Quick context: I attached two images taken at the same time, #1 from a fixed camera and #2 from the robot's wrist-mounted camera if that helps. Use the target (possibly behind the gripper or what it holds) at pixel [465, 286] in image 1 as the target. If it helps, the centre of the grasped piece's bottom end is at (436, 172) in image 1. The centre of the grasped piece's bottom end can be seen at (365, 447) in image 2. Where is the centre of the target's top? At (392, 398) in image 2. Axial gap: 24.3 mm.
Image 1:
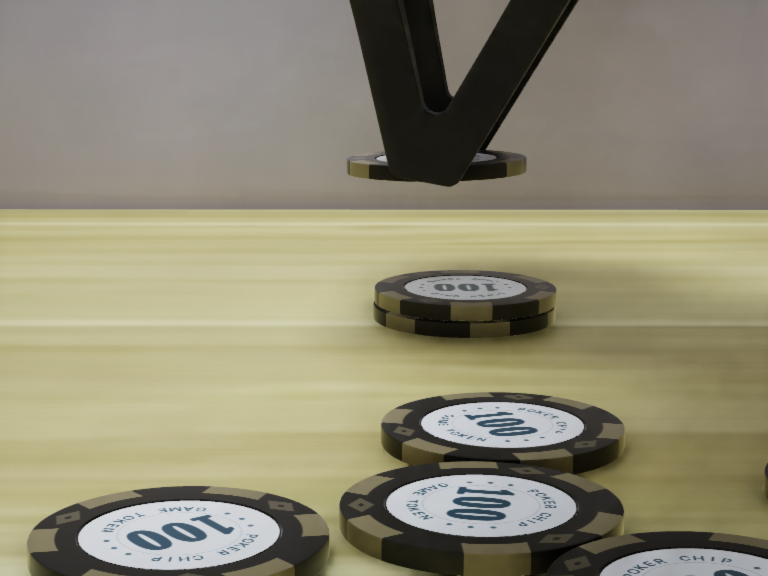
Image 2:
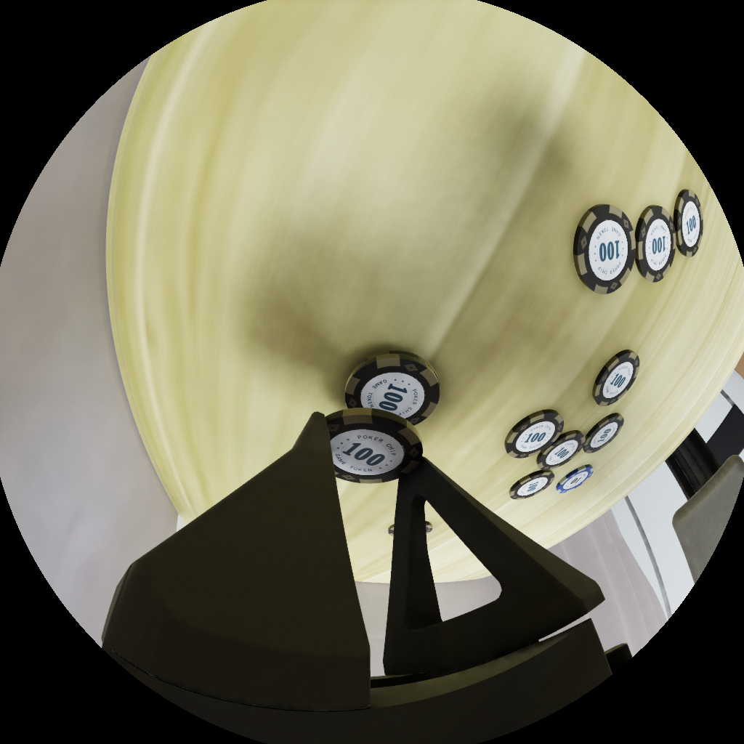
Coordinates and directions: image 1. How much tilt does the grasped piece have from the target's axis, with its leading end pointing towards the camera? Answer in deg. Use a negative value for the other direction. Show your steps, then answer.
If it were straight, the grasped piece would be seen about 82° from end-on
It's seen about 84° from end-on
Its rear end leans 84 - 82 = 2° further from the camera, so its leading end points nearer to the camera
=> 2

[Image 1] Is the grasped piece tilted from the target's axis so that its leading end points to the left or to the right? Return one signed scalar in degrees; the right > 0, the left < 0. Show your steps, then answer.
Leading end at (436, 172)
10 mm back along its center line: (436, 127)
If it were straight, that would be at (437, 127)
The difference has a component of 0.8 px to the left
At about 4.5 px/mm, that's 0.8 / 4.5 = 0.2 mm
Its rear end leans asin(0.2 / 10) = 1° that way, so its leading end points to the right
=> 1

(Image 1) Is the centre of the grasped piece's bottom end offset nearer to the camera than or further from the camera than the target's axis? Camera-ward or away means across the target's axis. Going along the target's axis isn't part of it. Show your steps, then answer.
Image 1: leading end at (436, 172), target at (465, 286)
Image 2: leading end at (365, 447), target at (392, 398)
Let g be the gap along the axis, d the offset away from image 1's camera, and s the offset to the right in image 1
s ≈ -6.7 mm
In image 1 it looks 25.6 mm out along the axis: 0.98 g + 0.2 d = 25.6
In image 2 it looks -11.0 mm across the axis (right is positive): -0.85 d + 0.53 s = -11.0
Solving: g = 24.3 mm, d = 8.8 mm
=> Further

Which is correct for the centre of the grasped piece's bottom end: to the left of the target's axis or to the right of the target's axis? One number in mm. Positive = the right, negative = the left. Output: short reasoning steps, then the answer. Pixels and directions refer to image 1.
Leading end at (436, 172), target at (465, 286)
Gap along the axis ≈ 24.3 mm
Pushed straight on, it lands at (435, 278)
Its miss has a component of 30.0 px to the left
Scale that way ≈ 4.48 px/mm
Offset = 30.0 / 4.48 = 6.7 mm
=> -6.7
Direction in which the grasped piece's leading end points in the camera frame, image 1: [0.01, 0.98, 0.17]
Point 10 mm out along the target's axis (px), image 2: (394, 415)
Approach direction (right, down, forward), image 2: [0.00, -0.58, 0.82]
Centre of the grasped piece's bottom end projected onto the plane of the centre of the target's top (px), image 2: (366, 402)
